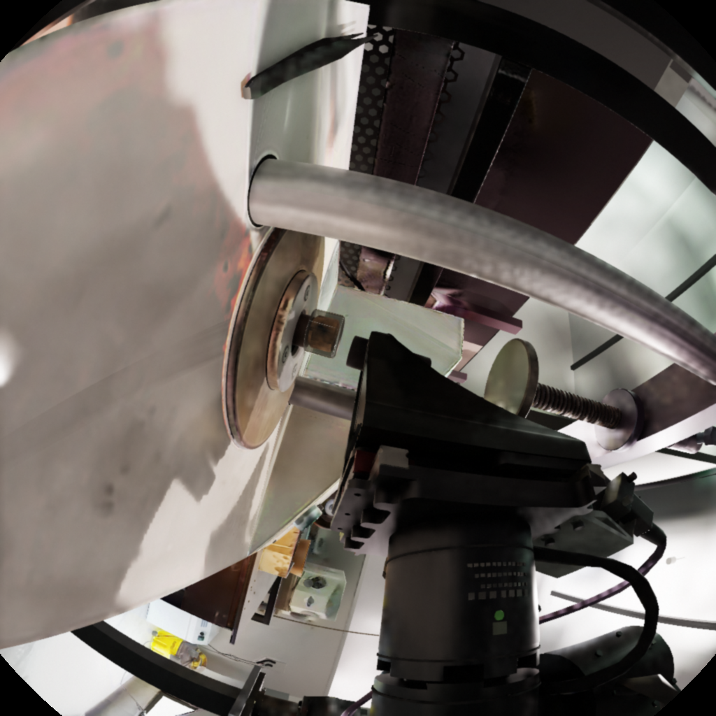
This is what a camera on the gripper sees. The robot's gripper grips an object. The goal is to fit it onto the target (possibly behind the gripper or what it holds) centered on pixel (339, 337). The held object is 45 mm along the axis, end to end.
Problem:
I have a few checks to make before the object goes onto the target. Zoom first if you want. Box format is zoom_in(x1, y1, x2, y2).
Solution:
zoom_in(280, 300, 400, 420)
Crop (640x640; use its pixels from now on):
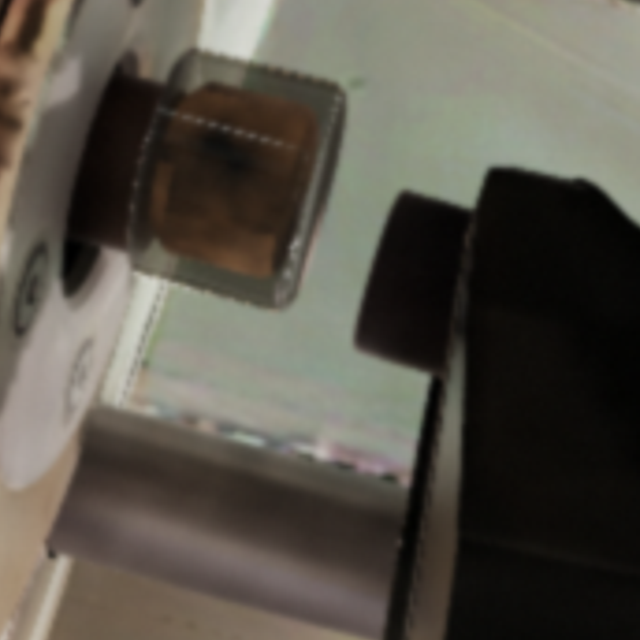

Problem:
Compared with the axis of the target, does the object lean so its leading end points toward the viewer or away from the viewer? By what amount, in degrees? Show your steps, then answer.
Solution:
If it were straight, the object would be seen about 87° from end-on
It's seen about 86° from end-on
Its back end leans 87 - 86 = 1° toward the viewer, so its leading end points away from the viewer
So: away, 1°
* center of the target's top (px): [319, 200]
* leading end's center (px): [375, 269]
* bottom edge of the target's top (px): [289, 314]
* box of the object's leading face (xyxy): [350, 189, 400, 350]
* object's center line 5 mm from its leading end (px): [421, 283]
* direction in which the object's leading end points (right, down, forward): [-0.96, -0.29, 0.04]
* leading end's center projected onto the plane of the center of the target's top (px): [308, 252]
